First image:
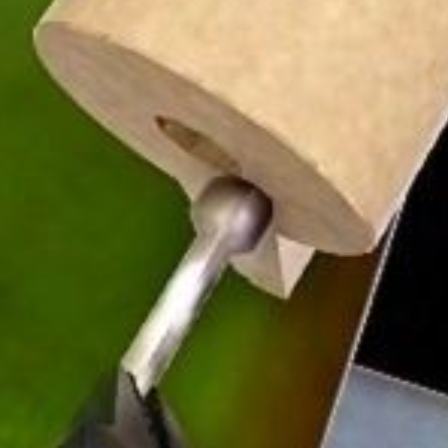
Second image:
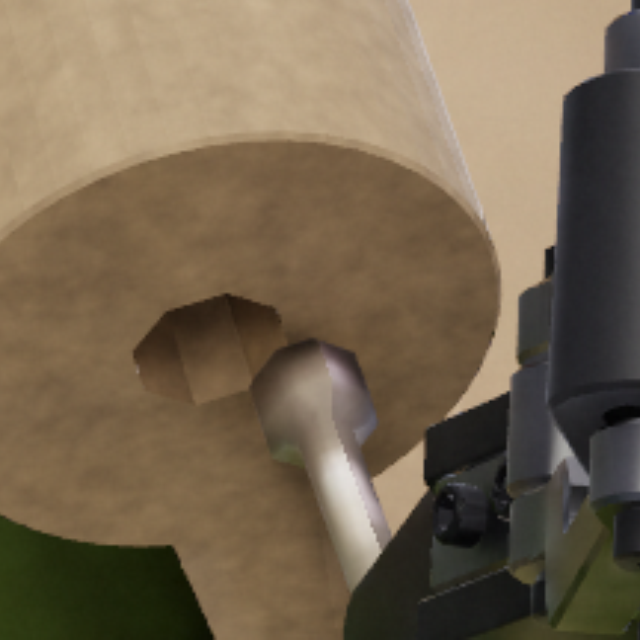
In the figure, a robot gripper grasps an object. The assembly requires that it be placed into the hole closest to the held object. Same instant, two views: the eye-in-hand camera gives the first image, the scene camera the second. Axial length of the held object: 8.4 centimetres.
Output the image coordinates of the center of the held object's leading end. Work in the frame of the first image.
(247,190)
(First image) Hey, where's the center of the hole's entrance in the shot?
(199,146)
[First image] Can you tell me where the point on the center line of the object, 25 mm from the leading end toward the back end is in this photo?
(155,346)
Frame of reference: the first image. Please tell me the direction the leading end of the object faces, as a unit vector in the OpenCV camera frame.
[0.49, -0.78, 0.40]
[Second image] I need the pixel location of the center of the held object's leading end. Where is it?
(302,374)
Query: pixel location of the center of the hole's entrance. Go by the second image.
(210,349)
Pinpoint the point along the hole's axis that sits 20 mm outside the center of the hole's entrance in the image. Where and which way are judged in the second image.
(259,511)
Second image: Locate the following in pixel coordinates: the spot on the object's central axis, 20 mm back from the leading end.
(357,524)
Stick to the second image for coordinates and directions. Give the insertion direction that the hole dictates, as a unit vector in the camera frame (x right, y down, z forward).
[-0.19, -0.70, 0.69]
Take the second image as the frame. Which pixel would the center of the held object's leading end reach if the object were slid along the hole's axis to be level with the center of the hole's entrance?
(300,367)
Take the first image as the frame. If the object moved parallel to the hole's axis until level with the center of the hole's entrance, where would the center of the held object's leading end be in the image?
(250,185)
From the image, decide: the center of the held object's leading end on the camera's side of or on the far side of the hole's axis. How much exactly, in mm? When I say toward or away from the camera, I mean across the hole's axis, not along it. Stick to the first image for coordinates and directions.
Far side, 4 mm
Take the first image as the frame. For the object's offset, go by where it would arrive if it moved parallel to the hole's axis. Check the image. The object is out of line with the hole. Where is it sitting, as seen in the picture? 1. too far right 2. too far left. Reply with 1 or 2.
1
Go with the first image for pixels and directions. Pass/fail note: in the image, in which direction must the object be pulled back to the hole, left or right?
Left
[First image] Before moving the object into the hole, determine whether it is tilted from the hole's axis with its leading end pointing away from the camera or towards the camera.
Away
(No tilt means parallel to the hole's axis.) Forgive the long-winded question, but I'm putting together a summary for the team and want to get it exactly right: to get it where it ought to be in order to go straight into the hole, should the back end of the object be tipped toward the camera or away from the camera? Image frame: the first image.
Away
